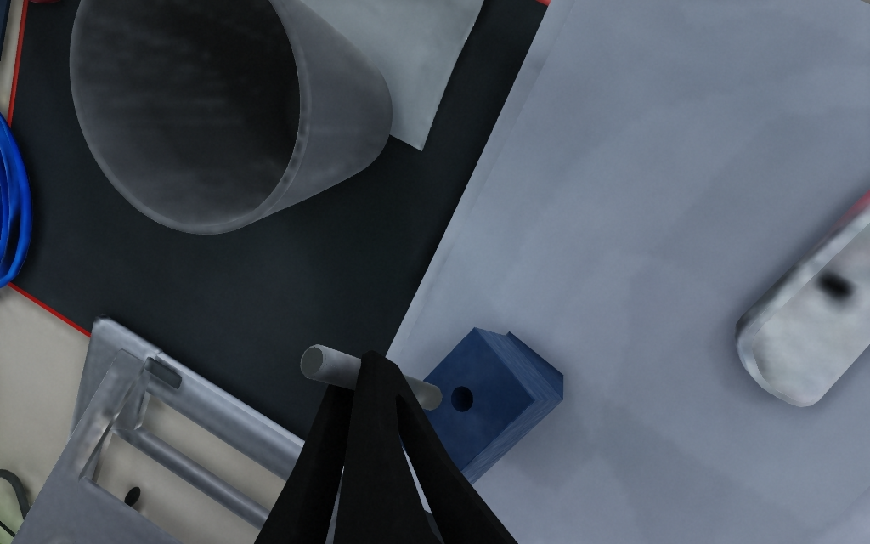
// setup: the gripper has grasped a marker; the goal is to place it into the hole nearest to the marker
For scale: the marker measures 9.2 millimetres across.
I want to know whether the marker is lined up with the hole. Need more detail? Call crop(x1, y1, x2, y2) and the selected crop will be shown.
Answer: crop(390, 350, 490, 450)
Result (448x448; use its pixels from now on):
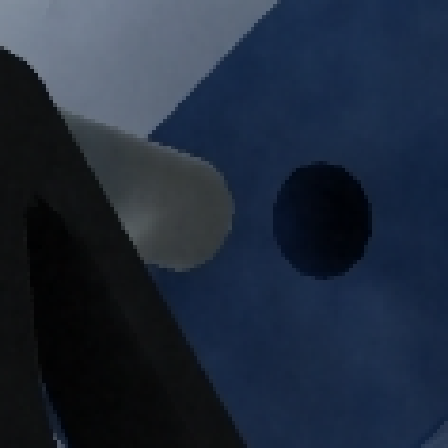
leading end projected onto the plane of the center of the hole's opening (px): (307, 214)

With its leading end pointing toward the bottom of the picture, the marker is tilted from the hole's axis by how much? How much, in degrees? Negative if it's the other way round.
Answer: 8
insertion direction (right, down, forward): [0.51, 0.22, 0.83]
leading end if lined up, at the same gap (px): (203, 220)

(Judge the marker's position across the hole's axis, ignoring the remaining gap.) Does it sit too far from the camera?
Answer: Yes.

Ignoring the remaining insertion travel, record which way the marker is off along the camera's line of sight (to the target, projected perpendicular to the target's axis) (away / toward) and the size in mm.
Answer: Away, 1.4 mm
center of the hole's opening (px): (321, 220)
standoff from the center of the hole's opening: 20.9 mm
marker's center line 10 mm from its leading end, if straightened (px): (122, 214)
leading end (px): (188, 214)
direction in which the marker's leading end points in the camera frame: [0.47, 0.36, 0.80]
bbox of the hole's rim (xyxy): [273, 162, 371, 278]
